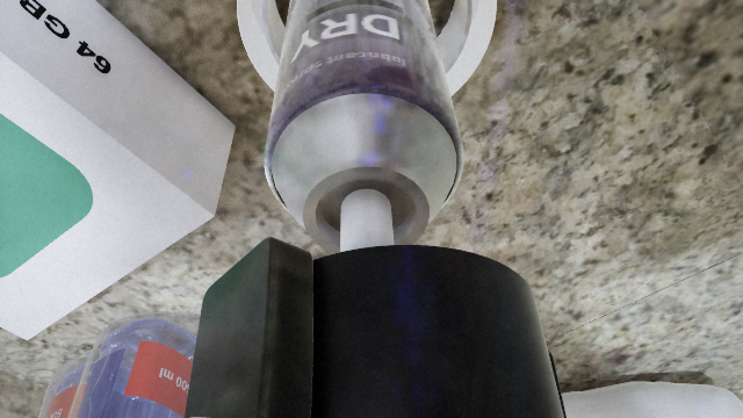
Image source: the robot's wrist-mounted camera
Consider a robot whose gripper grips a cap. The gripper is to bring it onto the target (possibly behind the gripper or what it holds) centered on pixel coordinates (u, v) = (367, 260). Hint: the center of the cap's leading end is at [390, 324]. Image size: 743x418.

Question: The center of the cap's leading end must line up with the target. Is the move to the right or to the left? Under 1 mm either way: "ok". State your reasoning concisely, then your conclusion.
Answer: Leading end at [390, 324], target at [367, 260]
Gap along the axis ≈ 23.9 mm
Pushed straight on, it lands at [384, 231]
Its miss has a component of 17.7 px to the right
Scale that way ≈ 4.68 px/mm
Offset = 17.7 / 4.68 = 3.8 mm
Answer: left
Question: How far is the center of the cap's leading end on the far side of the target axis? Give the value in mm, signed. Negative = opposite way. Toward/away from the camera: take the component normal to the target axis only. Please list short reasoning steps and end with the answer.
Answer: Leading end at [390, 324], target at [367, 260]
Gap along the axis ≈ 23.9 mm
Pushed straight on, it lands at [384, 231]
Its miss has a component of 28.2 px nearer to the camera
Scale that way ≈ 3.27 px/mm
Offset = 28.2 / 3.27 = 8.6 mm
Answer: -8.6
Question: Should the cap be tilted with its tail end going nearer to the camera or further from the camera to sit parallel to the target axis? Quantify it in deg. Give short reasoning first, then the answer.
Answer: If it were straight, the cap would be seen about 53° from end-on
It's seen about 64° from end-on
Its tail end leans 64 - 53 = 11° further from the camera, so its leading end points nearer to the camera
Answer: nearer, 11°
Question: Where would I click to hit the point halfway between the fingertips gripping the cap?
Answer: [394, 305]
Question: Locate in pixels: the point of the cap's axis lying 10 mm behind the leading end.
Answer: [394, 378]
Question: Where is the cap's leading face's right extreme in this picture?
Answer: [533, 316]
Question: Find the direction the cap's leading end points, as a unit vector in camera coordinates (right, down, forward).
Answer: [-0.05, -0.79, 0.61]
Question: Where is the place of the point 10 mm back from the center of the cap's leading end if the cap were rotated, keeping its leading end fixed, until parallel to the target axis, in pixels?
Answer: [393, 373]
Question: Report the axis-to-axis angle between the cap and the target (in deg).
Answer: 10°
